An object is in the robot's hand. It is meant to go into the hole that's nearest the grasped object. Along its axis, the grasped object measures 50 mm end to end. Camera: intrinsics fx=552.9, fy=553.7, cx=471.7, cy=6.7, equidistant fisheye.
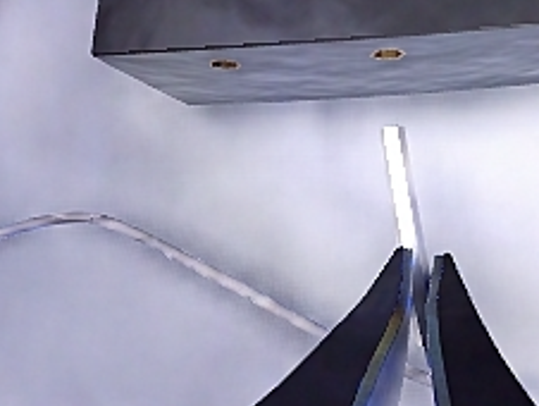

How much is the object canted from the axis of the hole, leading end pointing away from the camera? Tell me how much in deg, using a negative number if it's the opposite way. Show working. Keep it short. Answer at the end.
If it were straight, the object would be seen about 81° from end-on
It's seen about 78° from end-on
Its back end leans 81 - 78 = 3° toward the camera, so its leading end points away from the camera
Answer: 3
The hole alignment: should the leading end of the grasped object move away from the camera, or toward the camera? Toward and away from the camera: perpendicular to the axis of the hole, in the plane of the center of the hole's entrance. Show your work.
Leading end at (391, 128), hole at (387, 54)
Gap along the axis ≈ 14.1 mm
Pushed straight in, it lands at (387, 63)
Its miss has a component of 8.6 px away from the camera
Scale that way ≈ 1.36 px/mm
Offset = 8.6 / 1.36 = 6.3 mm
Answer: Toward
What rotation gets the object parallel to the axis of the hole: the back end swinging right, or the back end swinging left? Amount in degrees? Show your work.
Leading end at (391, 128)
30 mm back along its center line: (416, 271)
If it were straight, that would be at (401, 273)
The difference has a component of 14.5 px right
At about 5.03 px/mm, that's 14.5 / 5.03 = 2.9 mm
Its back end leans asin(2.9 / 30) = 6° that way, so its leading end points left
Answer: Left, 6°
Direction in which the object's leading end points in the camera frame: [-0.19, -0.90, 0.39]
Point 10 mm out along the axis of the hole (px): (390, 102)
